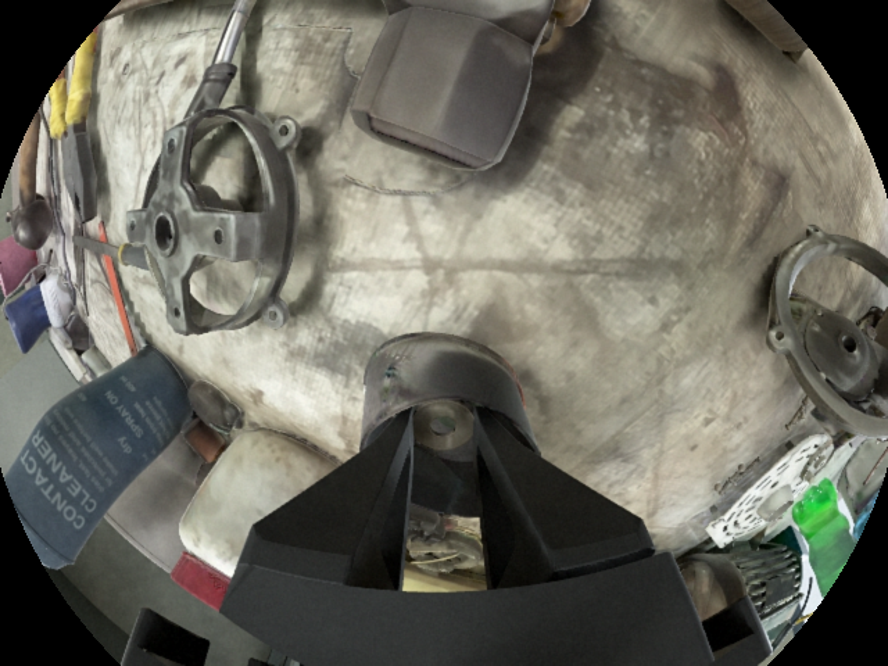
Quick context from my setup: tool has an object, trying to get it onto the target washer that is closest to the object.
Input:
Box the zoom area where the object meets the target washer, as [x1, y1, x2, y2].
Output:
[330, 290, 500, 460]
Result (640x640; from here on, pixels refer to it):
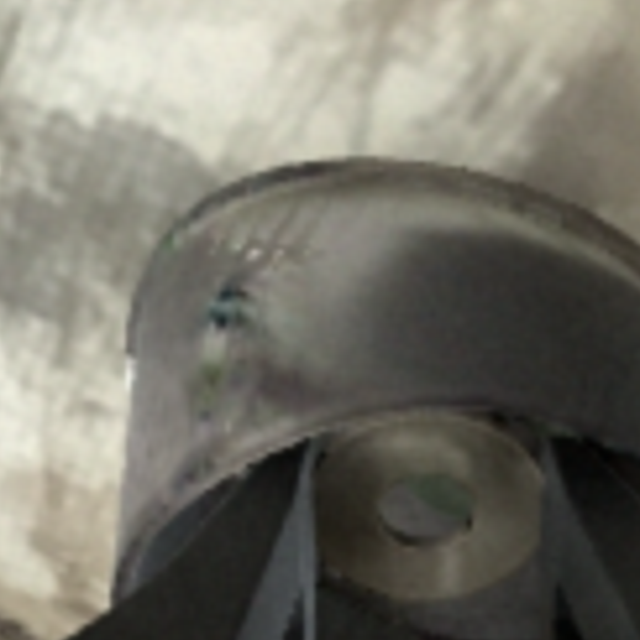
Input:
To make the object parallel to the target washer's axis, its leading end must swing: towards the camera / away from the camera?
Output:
Towards
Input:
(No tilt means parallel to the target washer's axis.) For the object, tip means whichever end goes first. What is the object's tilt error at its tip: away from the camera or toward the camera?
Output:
The tip is off by 9° away from the camera.
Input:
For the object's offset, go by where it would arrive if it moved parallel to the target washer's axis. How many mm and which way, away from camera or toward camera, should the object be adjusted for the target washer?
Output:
12 mm away from the camera.
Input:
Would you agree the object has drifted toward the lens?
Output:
Yes
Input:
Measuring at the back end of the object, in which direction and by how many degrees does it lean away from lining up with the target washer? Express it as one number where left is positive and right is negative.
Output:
-9°
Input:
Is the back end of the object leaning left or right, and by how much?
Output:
Right, 9°
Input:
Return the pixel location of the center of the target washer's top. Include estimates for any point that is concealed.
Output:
[495, 451]
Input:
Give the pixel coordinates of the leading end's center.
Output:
[426, 501]
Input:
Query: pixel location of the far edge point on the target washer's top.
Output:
[479, 525]
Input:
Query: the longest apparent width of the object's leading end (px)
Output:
242 px
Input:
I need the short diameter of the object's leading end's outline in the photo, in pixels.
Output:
186 px
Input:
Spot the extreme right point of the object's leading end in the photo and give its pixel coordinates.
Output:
[545, 511]
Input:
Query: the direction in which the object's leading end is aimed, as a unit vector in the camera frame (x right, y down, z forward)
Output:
[-0.02, -0.37, 0.93]
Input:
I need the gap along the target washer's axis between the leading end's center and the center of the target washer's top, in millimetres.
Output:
21 mm
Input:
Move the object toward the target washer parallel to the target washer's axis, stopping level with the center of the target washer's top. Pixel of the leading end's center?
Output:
[455, 365]
